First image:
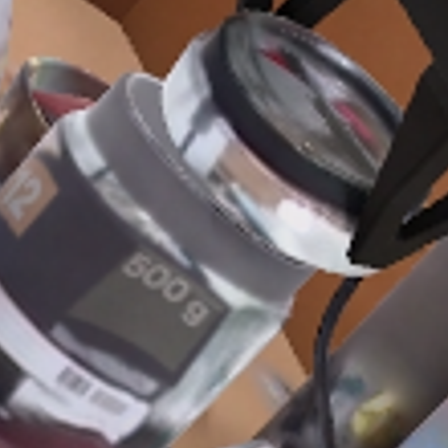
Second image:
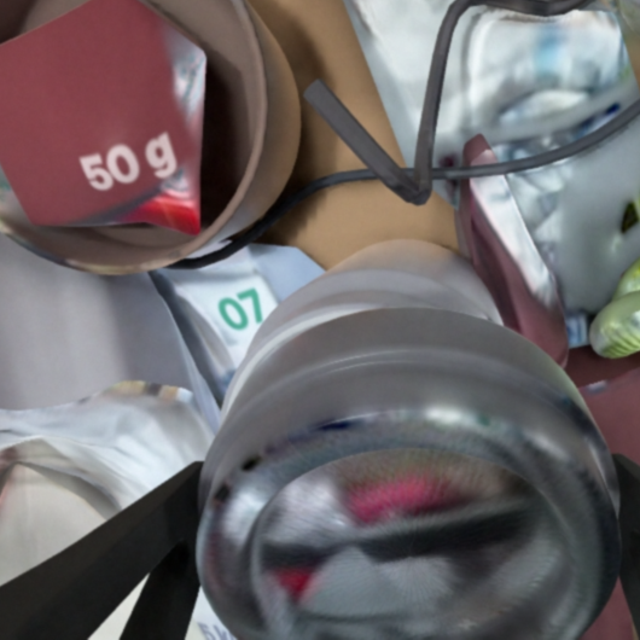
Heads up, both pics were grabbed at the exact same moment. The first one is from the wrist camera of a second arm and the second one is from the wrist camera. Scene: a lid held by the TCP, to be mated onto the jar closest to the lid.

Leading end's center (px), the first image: (283, 171)
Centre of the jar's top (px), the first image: (227, 169)
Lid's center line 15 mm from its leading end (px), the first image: (309, 137)
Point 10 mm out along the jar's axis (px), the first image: (248, 146)
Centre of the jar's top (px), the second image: (365, 452)
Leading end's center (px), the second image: (409, 467)
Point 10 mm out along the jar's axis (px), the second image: (358, 473)
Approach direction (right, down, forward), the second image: [0.08, -0.20, 0.98]
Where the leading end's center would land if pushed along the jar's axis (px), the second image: (413, 439)
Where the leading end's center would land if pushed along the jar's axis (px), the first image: (255, 202)

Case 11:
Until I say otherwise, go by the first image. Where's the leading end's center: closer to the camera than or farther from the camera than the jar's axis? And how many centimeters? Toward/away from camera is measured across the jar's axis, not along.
0.5 cm closer

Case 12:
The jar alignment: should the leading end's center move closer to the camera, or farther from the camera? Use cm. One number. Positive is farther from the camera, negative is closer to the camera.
0.5

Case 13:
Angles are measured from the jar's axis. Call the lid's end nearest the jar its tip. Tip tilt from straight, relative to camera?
12.8° away from the camera.

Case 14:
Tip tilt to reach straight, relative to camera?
12.8° toward the camera.

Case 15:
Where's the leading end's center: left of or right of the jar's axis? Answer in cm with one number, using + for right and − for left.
1.2

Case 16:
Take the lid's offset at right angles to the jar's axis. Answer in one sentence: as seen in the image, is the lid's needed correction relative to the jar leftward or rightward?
Its needed correction is leftward.

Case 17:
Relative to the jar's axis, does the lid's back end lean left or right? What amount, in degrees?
4.6 deg left

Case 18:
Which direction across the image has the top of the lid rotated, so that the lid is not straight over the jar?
Left

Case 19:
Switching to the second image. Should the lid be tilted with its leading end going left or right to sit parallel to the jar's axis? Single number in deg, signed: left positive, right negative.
-7.8

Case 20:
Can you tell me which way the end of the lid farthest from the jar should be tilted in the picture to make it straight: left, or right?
Left
